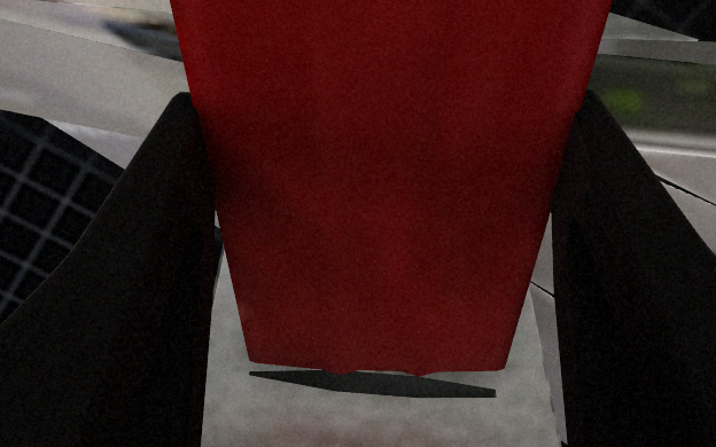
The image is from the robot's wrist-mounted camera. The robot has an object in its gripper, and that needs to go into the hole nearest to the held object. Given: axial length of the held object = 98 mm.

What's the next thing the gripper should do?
Swing the object's back end 3° right and 25° away from the camera, pivoting on its leading end. Shift the object 4.2 mm away from the camera. Then guide it straight in.
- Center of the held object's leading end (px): (376, 363)
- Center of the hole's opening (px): (373, 383)
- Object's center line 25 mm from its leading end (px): (378, 294)
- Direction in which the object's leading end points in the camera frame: [0.01, 0.49, 0.87]
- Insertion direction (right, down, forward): [-0.09, 0.81, 0.58]
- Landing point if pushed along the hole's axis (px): (371, 399)
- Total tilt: 25°
